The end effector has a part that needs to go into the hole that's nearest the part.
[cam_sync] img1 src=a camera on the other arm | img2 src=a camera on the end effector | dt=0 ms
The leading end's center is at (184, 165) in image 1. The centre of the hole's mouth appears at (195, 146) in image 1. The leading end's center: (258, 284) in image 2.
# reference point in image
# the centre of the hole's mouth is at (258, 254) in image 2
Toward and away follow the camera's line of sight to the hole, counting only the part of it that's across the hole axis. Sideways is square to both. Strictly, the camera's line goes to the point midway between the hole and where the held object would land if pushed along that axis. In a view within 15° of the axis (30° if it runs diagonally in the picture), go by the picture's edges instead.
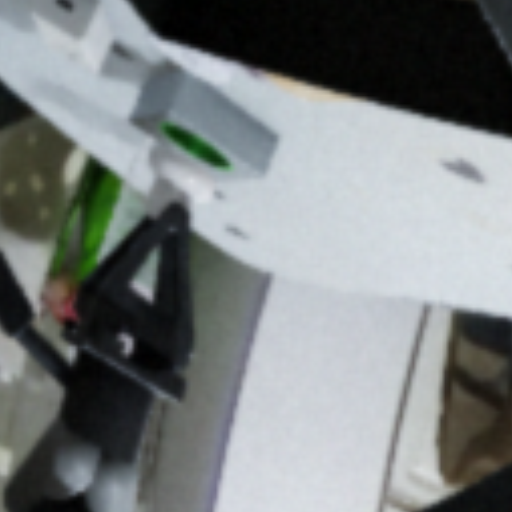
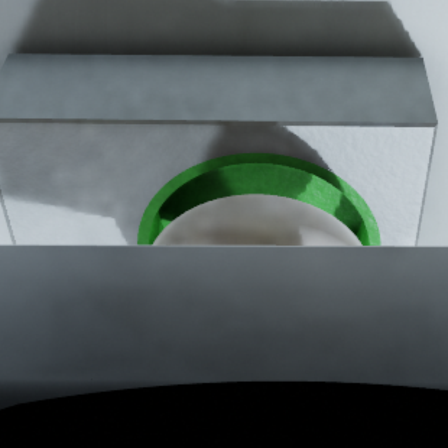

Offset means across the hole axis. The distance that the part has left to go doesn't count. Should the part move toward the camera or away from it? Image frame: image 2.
away
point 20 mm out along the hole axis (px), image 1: (184, 177)
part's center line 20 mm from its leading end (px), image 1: (172, 196)
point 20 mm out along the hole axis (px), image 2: (256, 315)
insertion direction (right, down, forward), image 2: [0.03, -0.70, 0.71]
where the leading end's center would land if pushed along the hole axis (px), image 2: (260, 243)
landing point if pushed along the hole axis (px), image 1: (192, 144)
